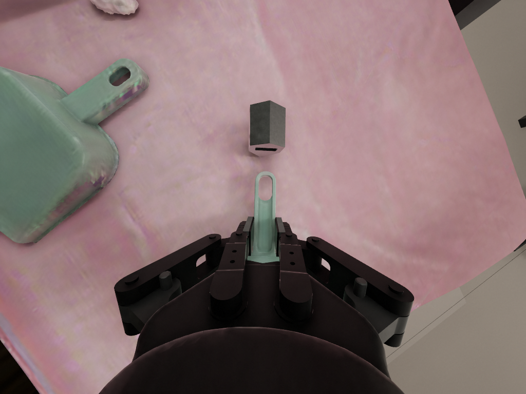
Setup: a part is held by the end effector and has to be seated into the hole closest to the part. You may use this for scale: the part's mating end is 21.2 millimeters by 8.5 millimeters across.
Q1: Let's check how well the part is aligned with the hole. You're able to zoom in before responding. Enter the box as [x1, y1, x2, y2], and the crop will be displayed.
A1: [210, 120, 360, 270]
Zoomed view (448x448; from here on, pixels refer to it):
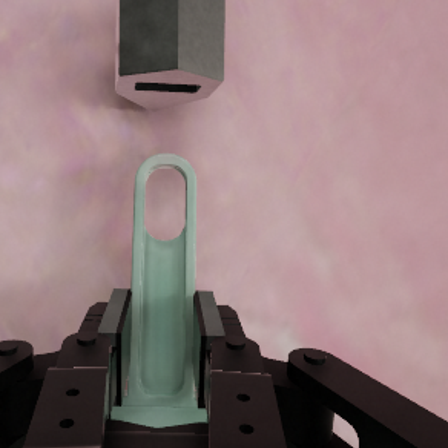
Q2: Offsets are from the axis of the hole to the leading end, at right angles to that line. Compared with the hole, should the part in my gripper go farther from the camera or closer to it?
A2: It should go farther from the camera.
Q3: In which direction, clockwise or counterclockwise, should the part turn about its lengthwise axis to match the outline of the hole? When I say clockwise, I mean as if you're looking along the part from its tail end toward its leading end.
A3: Clockwise
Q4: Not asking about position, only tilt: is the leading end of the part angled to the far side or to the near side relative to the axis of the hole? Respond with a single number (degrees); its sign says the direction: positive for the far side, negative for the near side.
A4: 2.3
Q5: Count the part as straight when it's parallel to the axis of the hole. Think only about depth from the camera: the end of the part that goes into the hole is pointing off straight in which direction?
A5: Away from the camera
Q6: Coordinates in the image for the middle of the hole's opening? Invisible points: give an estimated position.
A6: (167, 87)
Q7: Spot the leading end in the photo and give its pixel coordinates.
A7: (166, 154)
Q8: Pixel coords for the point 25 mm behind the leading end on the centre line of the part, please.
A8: (164, 228)
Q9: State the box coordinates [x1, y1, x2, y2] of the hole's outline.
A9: [133, 81, 202, 93]
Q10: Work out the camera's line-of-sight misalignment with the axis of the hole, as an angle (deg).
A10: 74.1
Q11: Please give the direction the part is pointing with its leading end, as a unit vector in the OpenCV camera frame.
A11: [0.02, -1.00, 0.02]
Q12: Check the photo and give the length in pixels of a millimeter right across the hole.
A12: 2.9
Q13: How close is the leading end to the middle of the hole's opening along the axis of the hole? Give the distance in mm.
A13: 24 mm
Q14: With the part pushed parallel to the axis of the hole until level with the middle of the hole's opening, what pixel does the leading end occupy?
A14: (166, 84)
